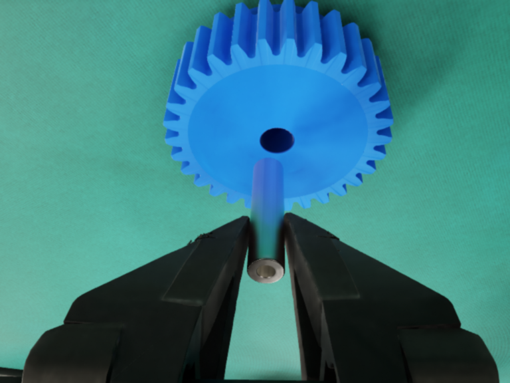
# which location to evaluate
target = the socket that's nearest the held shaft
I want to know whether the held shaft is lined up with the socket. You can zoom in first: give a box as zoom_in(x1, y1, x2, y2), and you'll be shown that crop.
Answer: zoom_in(160, 90, 350, 280)
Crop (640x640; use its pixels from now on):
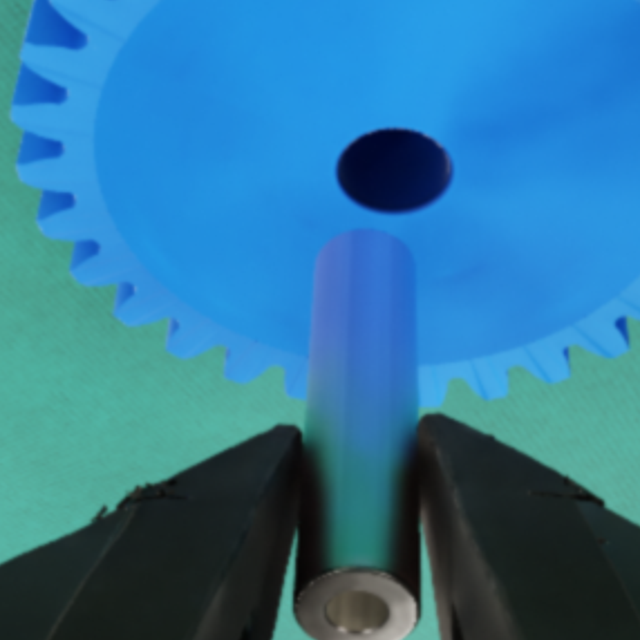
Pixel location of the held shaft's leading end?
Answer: x=365, y=268
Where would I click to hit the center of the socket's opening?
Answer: x=394, y=172
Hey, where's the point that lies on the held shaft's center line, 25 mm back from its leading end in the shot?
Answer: x=361, y=409
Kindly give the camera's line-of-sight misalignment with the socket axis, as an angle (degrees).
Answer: 43
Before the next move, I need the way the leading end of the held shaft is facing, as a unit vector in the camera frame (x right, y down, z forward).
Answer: [0.04, -0.64, 0.77]
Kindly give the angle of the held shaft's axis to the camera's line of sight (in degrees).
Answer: 37
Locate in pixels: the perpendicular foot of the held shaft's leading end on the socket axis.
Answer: x=393, y=278
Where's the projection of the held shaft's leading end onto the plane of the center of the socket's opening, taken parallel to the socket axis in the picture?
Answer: x=367, y=161
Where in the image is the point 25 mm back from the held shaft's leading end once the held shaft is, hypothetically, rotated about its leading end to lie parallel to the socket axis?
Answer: x=361, y=434
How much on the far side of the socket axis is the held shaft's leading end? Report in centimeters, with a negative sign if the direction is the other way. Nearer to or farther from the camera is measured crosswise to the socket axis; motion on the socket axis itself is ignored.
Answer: -0.18
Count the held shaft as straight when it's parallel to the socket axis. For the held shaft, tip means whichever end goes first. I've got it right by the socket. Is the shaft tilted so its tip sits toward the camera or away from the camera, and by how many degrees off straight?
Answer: Tip away from the camera, 9°
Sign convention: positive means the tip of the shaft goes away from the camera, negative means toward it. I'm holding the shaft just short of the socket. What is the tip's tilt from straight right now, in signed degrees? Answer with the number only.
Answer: 9
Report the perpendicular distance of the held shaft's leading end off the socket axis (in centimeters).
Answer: 0.39
